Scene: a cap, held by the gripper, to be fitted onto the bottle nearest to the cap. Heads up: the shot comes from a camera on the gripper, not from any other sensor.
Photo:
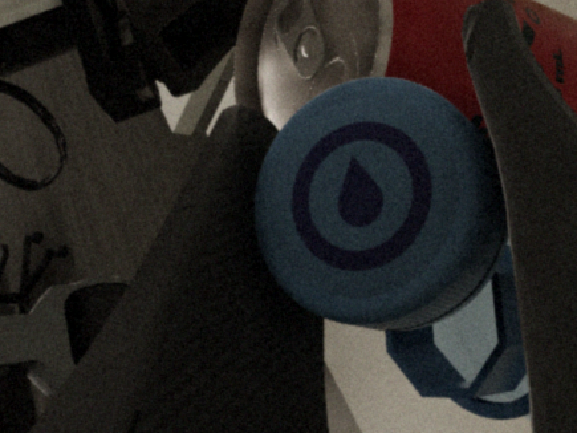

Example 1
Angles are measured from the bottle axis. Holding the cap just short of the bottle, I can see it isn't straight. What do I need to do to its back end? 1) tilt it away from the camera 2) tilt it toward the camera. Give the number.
1
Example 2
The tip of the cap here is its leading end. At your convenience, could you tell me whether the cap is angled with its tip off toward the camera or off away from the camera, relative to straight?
Away
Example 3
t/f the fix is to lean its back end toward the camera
false
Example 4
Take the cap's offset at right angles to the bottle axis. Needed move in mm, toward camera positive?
-3 mm
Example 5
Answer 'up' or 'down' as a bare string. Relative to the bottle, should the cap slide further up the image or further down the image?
down
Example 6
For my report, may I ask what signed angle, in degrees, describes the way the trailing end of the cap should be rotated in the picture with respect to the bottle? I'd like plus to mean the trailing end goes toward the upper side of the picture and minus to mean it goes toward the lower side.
-6°
